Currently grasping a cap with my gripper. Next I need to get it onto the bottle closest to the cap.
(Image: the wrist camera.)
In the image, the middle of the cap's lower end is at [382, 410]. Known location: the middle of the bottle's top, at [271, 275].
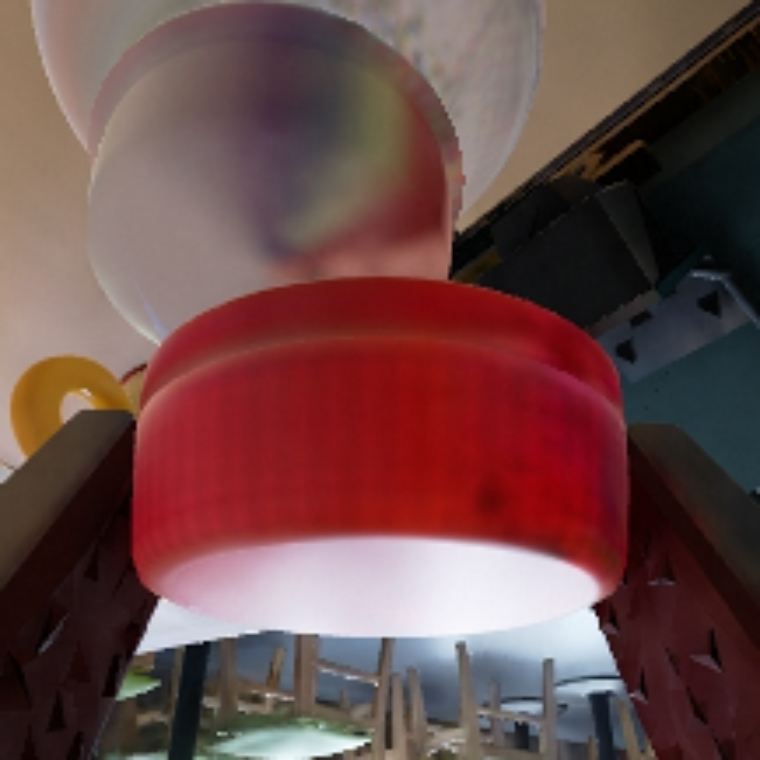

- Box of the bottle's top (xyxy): [84, 114, 451, 384]
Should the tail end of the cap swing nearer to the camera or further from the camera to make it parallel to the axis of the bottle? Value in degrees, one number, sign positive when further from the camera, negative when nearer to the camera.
-9
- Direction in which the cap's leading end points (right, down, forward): [0.01, -0.93, 0.37]
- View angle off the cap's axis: 64°
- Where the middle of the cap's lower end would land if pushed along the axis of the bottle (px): [383, 276]
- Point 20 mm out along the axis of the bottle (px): [253, 442]
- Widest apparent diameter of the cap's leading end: 473 px
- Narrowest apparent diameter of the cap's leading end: 216 px
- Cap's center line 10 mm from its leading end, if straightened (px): [381, 508]
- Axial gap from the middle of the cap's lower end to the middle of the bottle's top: 16 mm
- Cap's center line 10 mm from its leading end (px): [381, 516]
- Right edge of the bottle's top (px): [449, 290]
